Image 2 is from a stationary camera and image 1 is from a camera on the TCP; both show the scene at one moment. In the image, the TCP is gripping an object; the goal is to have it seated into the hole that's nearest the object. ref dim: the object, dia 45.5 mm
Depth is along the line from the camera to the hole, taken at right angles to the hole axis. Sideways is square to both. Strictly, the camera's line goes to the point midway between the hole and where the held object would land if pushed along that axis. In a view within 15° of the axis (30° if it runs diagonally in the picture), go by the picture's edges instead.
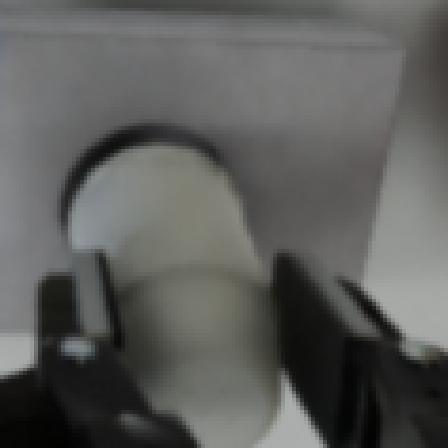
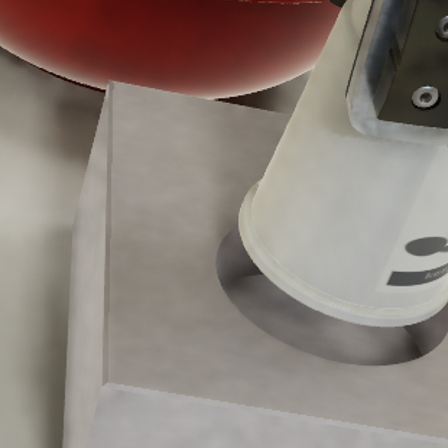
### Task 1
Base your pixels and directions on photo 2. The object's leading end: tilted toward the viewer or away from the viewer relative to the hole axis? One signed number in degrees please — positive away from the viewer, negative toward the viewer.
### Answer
2
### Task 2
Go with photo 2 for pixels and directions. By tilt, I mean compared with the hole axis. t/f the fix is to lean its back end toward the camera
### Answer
false
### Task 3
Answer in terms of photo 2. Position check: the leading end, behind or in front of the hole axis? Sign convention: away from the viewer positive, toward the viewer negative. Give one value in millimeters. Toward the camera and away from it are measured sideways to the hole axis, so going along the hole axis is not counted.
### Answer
0
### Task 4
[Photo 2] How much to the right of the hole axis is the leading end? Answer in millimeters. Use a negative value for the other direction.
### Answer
0
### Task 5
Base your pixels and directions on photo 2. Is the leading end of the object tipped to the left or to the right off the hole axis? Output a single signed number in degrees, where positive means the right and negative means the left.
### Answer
-4
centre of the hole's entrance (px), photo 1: [149, 210]
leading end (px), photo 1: [154, 223]
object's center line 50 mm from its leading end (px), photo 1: [190, 339]
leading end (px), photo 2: [345, 250]
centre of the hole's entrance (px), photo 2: [334, 285]
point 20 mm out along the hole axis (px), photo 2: [361, 207]
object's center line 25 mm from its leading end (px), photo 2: [388, 153]
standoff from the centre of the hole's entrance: 9 mm
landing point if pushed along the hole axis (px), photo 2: [333, 286]
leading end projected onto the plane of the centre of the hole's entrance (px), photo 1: [147, 209]
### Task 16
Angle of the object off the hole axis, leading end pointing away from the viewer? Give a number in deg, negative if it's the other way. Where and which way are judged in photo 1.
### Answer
-1
